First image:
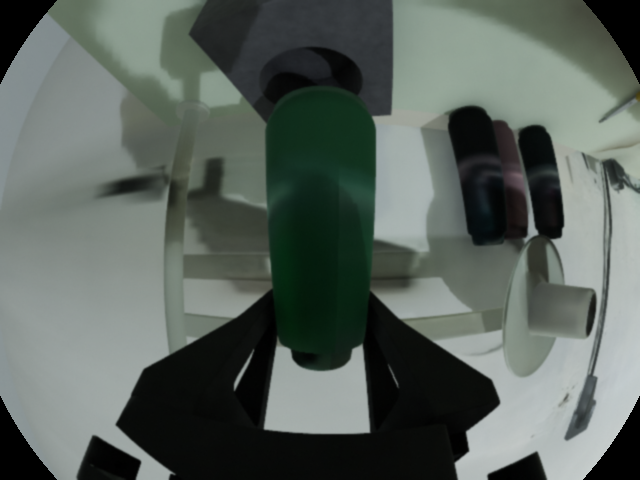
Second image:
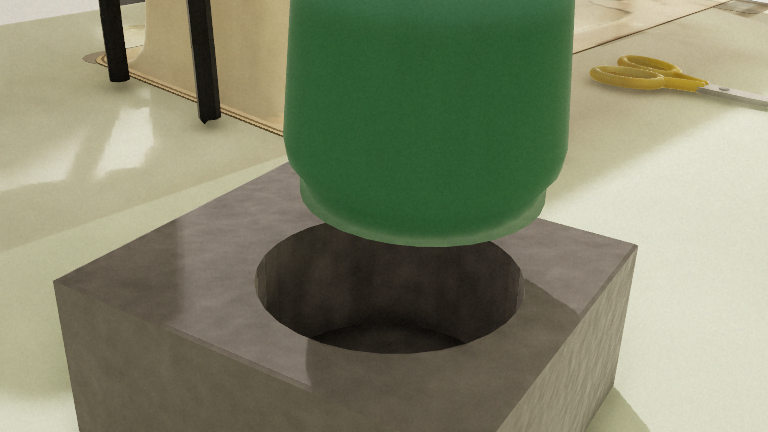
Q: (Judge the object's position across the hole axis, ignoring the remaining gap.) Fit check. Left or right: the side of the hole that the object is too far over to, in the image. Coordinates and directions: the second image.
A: Right

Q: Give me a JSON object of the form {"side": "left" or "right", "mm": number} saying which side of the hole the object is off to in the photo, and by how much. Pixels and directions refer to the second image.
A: {"side": "right", "mm": 5.9}

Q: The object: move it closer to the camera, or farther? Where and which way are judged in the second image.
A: Closer
